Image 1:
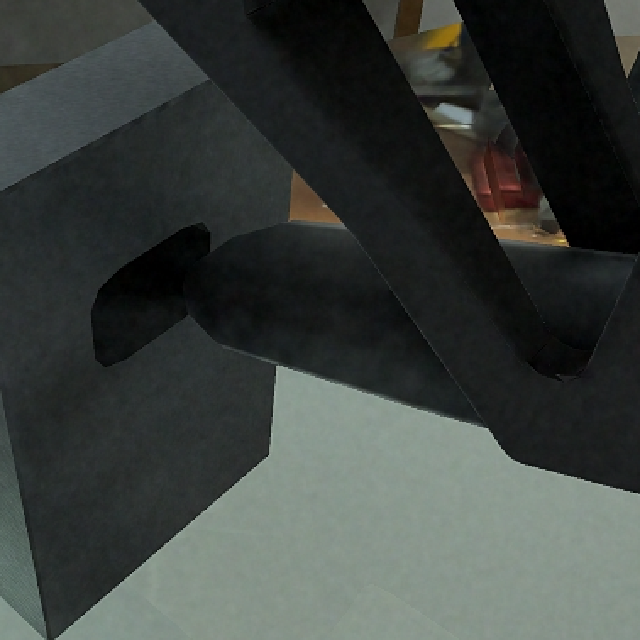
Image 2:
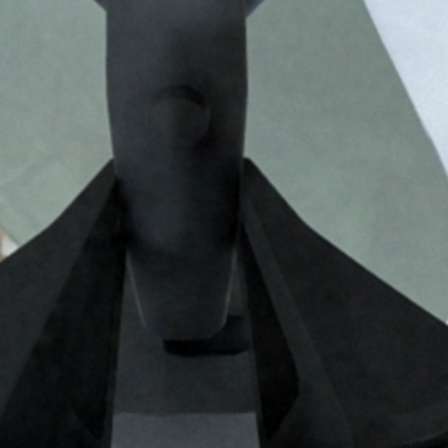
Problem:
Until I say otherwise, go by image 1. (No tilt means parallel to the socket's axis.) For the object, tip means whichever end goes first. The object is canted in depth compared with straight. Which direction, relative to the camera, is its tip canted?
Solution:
Away from the camera

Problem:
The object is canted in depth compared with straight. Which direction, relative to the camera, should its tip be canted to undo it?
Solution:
Toward the camera

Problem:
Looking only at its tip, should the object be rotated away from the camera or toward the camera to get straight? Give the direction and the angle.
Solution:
Toward the camera, 9°

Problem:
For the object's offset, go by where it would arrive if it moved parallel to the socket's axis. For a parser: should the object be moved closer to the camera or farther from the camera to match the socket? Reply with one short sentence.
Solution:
It should be moved closer to the camera.

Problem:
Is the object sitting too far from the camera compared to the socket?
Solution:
Yes

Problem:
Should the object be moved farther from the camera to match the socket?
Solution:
No

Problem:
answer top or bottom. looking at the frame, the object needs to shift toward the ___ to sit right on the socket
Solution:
bottom

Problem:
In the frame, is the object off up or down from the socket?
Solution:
up

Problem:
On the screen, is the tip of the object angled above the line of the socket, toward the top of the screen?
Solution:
No
